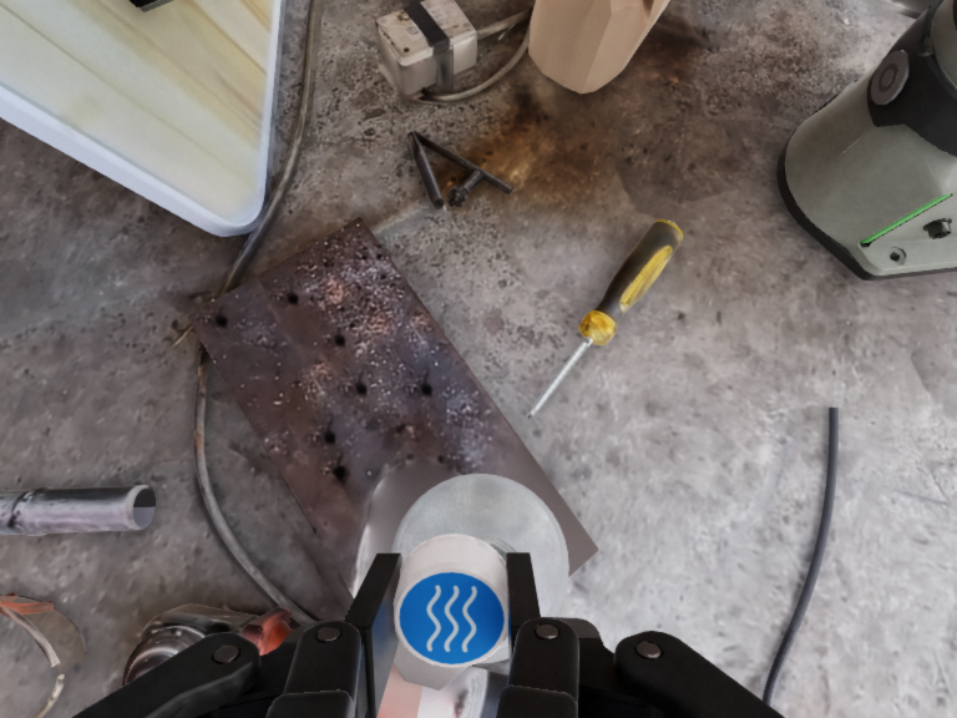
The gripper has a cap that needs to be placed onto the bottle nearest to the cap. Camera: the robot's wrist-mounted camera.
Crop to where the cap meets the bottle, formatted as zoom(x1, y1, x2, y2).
zoom(330, 460, 580, 710)
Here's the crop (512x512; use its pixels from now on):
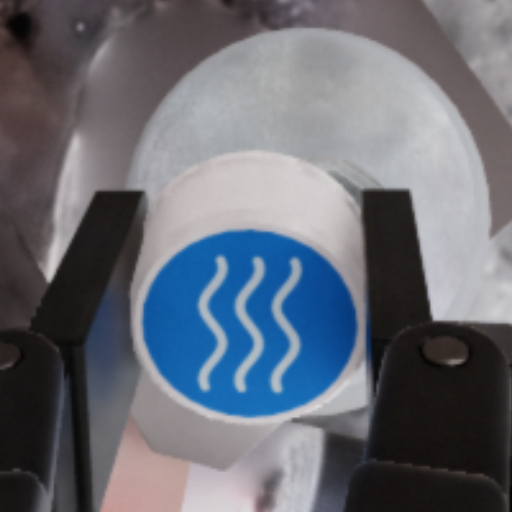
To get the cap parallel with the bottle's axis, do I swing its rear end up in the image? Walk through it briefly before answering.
Leading end at x=255, y=256
10 mm back along its center line: x=250, y=304
If it were straight, that would be at x=254, y=267
The difference has a component of 38.0 px down in the image
At about 8.45 px/mm, that's 38.0 / 8.45 = 4.5 mm
Its rear end leans asin(4.5 / 10) = 27° that way, so its leading end points up in the image
Final answer: yes
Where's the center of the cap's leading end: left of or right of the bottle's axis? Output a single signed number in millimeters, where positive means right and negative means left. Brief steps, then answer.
Leading end at x=255, y=256, bottle at x=321, y=254
Gap along the axis ≈ 10.1 mm
Pushed straight on, it lands at x=256, y=247
Its miss has a component of 64.2 px left
Scale that way ≈ 6.95 px/mm
Offset = 64.2 / 6.95 = 9.2 mm
Final answer: -9.2
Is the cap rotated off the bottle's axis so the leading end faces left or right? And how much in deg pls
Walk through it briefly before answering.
Leading end at x=255, y=256
10 mm back along its center line: x=250, y=304
If it were straight, that would be at x=254, y=267
The difference has a component of 3.3 px left
At about 7.89 px/mm, that's 3.3 / 7.89 = 0.4 mm
Its rear end leans asin(0.4 / 10) = 2° that way, so its leading end points right
Final answer: right, 2°
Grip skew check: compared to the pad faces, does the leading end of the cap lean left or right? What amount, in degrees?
0°
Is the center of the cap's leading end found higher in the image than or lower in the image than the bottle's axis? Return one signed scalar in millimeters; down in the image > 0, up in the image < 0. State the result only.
-1.0
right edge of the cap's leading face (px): x=373, y=259
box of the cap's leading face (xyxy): [139, 151, 372, 358]
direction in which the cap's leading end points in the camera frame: [0.02, -0.21, 0.98]
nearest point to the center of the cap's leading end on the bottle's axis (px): x=323, y=264
